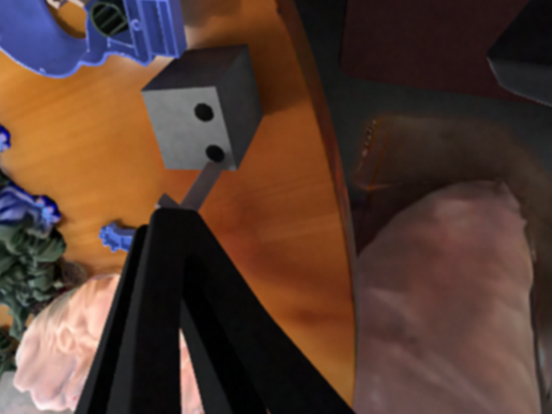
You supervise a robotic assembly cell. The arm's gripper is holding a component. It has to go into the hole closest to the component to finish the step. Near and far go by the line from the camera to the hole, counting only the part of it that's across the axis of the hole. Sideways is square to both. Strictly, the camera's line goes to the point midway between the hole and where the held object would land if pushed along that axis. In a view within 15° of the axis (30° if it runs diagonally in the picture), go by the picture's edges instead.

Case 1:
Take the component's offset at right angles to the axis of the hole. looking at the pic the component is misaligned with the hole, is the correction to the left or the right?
to the left
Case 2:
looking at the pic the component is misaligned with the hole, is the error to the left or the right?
to the right
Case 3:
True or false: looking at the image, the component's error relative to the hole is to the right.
True
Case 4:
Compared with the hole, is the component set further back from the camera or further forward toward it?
Further back
